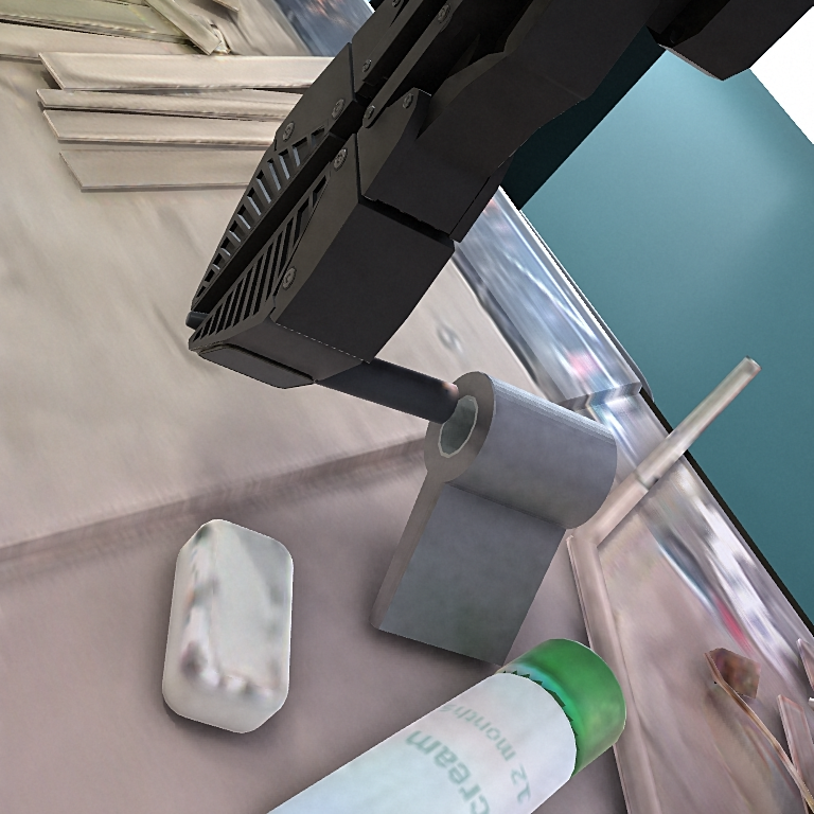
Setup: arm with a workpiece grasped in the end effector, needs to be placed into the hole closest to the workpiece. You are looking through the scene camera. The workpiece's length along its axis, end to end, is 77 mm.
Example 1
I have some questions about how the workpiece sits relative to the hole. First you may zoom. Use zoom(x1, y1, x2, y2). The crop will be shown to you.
zoom(310, 310, 510, 510)
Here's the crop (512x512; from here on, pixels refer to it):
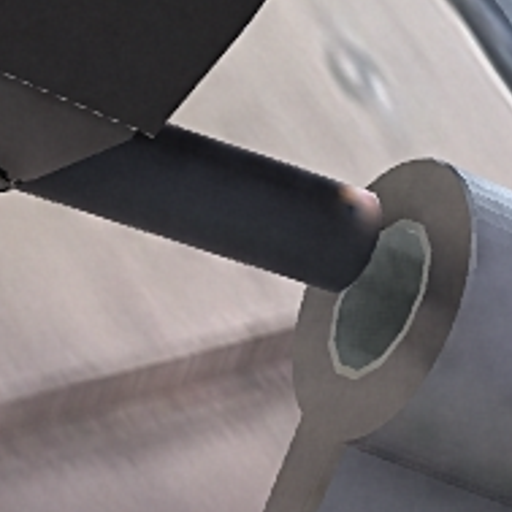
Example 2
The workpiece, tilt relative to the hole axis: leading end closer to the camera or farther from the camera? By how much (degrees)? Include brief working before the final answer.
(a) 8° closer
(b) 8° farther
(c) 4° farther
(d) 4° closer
Leading end at [361, 245]
30 mm back along its center line: [113, 162]
If it were straight, that would be at [126, 148]
The difference has a component of 8.7 px farther from the camera
At about 4.14 px/mm, that's 8.7 / 4.14 = 2.1 mm
Its rear end leans asin(2.1 / 30) = 4° that way, so its leading end points closer to the camera
So: d
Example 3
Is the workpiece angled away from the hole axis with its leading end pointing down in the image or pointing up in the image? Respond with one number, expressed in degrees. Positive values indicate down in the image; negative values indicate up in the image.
-4
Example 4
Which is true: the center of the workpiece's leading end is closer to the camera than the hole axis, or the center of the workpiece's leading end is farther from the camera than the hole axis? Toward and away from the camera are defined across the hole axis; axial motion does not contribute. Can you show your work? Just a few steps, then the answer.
Leading end at [361, 245], hole at [378, 298]
Gap along the axis ≈ 2.2 mm
Pushed straight in, it lands at [378, 252]
Its miss has a component of 18.4 px farther from the camera
Scale that way ≈ 4.71 px/mm
Offset = 18.4 / 4.71 = 3.9 mm
So: farther
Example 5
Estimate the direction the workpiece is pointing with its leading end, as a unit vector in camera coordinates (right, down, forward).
[0.87, 0.28, 0.40]
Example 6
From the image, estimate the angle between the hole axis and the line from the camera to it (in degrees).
60
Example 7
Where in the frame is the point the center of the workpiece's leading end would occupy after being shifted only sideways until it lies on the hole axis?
[362, 292]
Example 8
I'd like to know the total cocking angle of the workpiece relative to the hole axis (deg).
5
